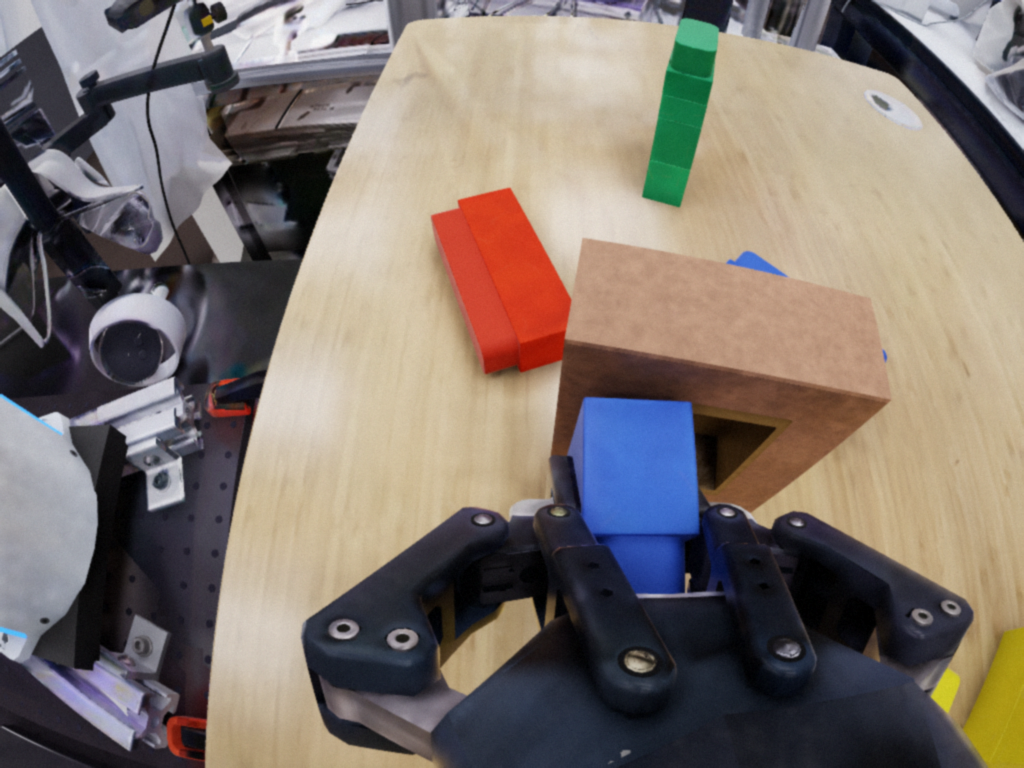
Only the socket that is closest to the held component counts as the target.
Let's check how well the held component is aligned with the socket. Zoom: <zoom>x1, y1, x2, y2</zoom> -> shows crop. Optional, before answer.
<zoom>390, 230, 870, 710</zoom>
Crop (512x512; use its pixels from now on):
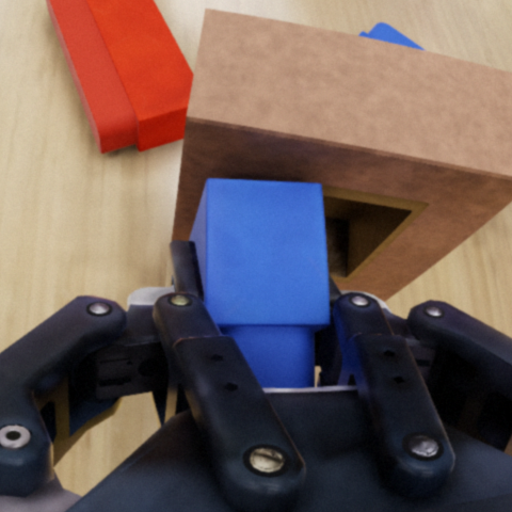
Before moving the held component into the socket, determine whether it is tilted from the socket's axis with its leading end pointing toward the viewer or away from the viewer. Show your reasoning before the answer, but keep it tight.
Leading end at (244, 221)
30 mm back along its center line: (245, 316)
If it were straight, that would be at (231, 313)
The difference has a component of 2.6 px away from the viewer
At about 0.92 px/mm, that's 2.6 / 0.92 = 2.8 mm
Its tail end leans asin(2.8 / 30) = 5° that way, so its leading end points toward the viewer
Answer: toward
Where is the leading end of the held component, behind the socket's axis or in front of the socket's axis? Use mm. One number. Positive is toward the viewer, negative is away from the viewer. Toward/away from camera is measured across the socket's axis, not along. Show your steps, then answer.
Leading end at (244, 221), socket at (332, 242)
Gap along the axis ≈ 4.6 mm
Pushed straight in, it lands at (246, 208)
Its miss has a component of 28.2 px toward the viewer
Scale that way ≈ 1.27 px/mm
Offset = 28.2 / 1.27 = 22.2 mm
Answer: 22.2
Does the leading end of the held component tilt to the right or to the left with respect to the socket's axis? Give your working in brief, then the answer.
Leading end at (244, 221)
30 mm back along its center line: (245, 316)
If it were straight, that would be at (231, 313)
The difference has a component of 13.0 px to the right
At about 3.38 px/mm, that's 13.0 / 3.38 = 3.8 mm
Its tail end leans asin(3.8 / 30) = 7° that way, so its leading end points to the left
Answer: left
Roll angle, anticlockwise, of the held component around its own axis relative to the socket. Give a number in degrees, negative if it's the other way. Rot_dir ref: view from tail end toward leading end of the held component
-1
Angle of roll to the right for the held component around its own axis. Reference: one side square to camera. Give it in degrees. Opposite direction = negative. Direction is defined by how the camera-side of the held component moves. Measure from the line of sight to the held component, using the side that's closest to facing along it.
11
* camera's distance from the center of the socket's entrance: 19.6 cm
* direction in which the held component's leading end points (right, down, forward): [0.06, -0.90, 0.43]
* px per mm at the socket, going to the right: 2.8
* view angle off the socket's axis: 67°
